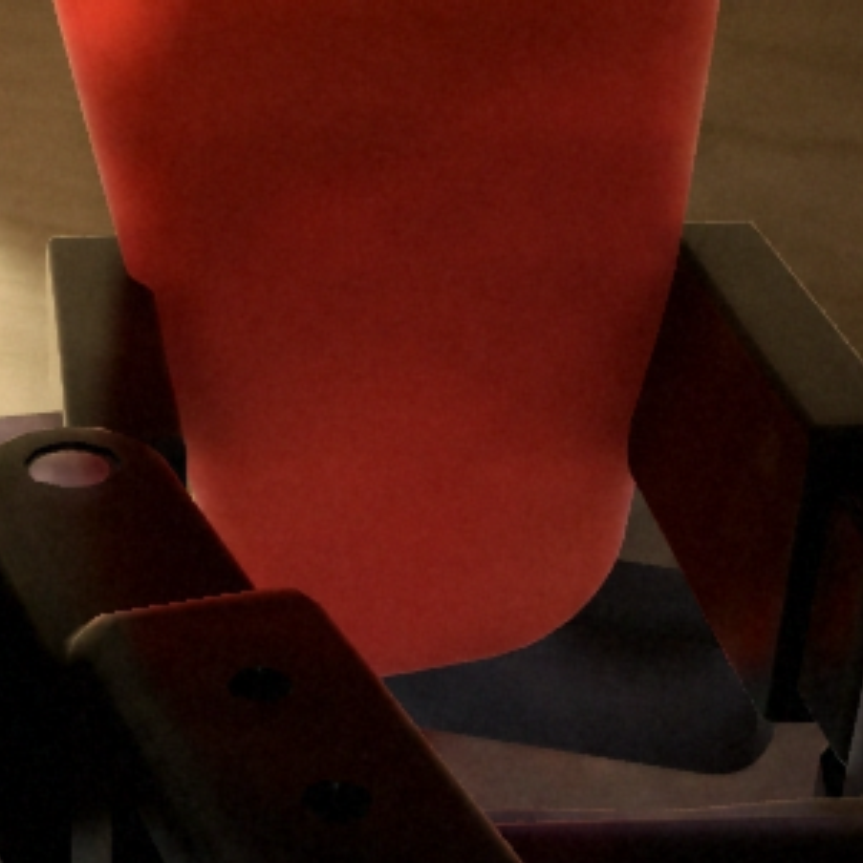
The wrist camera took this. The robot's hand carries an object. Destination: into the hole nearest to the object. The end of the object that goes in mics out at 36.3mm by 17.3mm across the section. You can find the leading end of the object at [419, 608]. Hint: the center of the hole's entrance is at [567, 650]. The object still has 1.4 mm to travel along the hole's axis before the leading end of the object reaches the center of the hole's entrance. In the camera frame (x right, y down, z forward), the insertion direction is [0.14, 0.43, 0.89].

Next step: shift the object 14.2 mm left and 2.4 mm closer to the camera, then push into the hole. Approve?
No. That move goes the wrong way. Swing the object's back end 2.2° right and 6.4° closer to the camera, pivoting on its leading end. Roll it 20.6° clockwise, as seen from its back end. Shift the object 14.2 mm right and 2.4 mm closer to the camera. Then slide it straight in.
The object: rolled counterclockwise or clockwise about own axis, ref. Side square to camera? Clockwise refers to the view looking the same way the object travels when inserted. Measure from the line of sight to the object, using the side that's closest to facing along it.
counterclockwise
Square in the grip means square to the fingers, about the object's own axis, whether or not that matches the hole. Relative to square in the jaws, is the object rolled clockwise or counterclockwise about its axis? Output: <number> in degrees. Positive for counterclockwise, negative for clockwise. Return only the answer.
+4.8
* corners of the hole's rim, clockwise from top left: [380, 525], [790, 584], [770, 784], [345, 715]
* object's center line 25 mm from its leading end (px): [411, 467]
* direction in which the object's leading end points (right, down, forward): [0.16, 0.53, 0.83]
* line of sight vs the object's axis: 29.4°
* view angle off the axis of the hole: 22.1°
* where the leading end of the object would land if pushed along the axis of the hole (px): [419, 614]
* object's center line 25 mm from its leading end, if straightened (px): [420, 496]
